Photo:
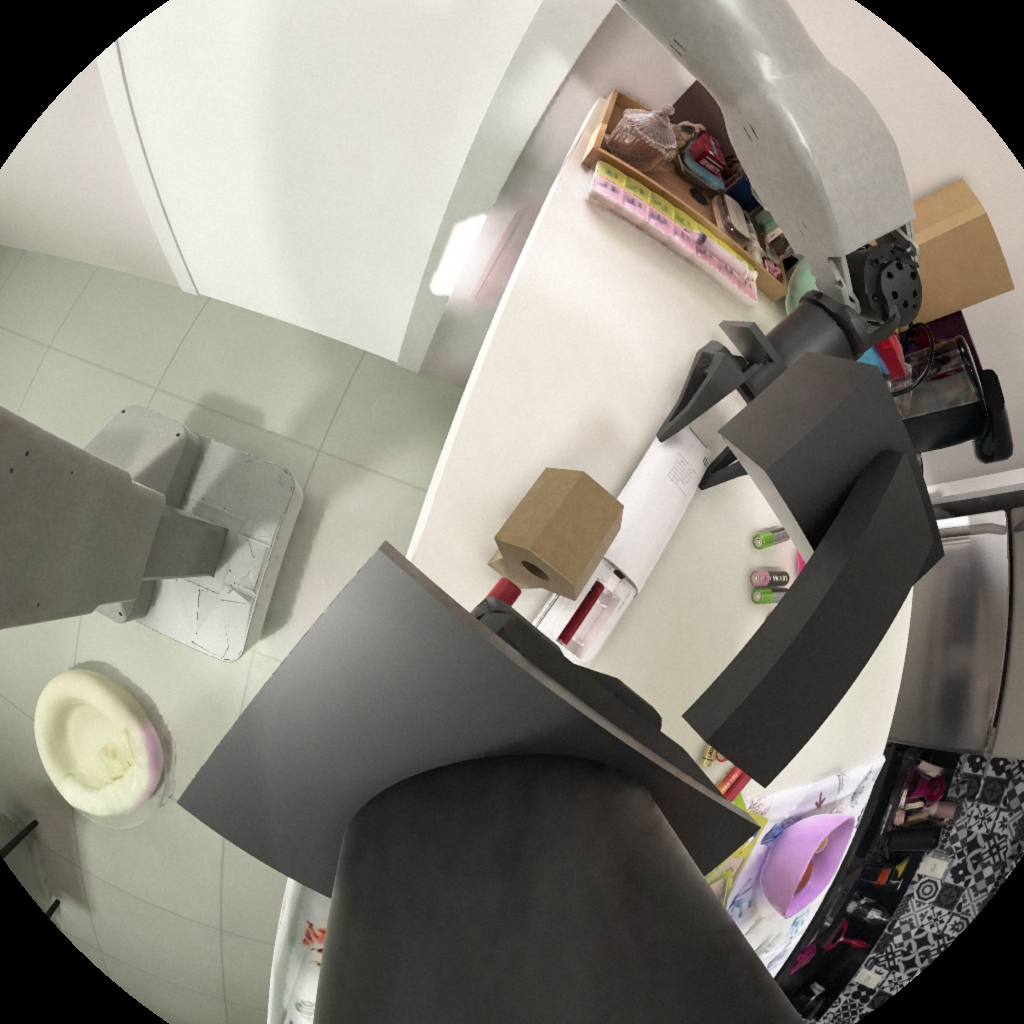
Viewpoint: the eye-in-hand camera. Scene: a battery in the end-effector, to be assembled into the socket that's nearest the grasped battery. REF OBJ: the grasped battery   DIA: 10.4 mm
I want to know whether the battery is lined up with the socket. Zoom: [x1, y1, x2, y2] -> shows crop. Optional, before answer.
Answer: [450, 490, 580, 620]
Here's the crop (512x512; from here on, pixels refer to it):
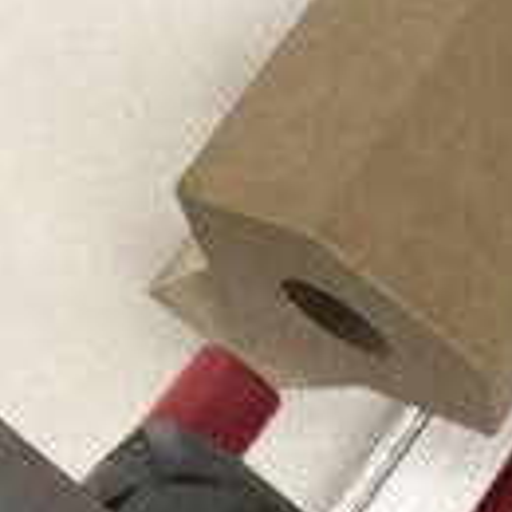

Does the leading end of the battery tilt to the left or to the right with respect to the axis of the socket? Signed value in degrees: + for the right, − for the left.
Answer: 2

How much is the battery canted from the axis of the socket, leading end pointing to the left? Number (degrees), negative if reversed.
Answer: -2

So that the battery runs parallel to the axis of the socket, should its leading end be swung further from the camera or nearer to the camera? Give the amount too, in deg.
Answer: 1° further

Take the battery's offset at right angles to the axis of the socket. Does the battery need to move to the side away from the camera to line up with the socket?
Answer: Yes

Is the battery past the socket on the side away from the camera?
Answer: No

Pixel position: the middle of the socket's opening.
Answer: [336, 318]

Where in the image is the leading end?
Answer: [245, 369]

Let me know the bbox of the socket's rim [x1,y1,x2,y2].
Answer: [281, 278, 391, 357]

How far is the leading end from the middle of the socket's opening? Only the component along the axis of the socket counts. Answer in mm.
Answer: 15.5 mm

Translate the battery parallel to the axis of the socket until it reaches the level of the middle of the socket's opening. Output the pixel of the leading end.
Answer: [331, 247]

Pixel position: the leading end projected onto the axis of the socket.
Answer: [260, 426]

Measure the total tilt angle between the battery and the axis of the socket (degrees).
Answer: 2
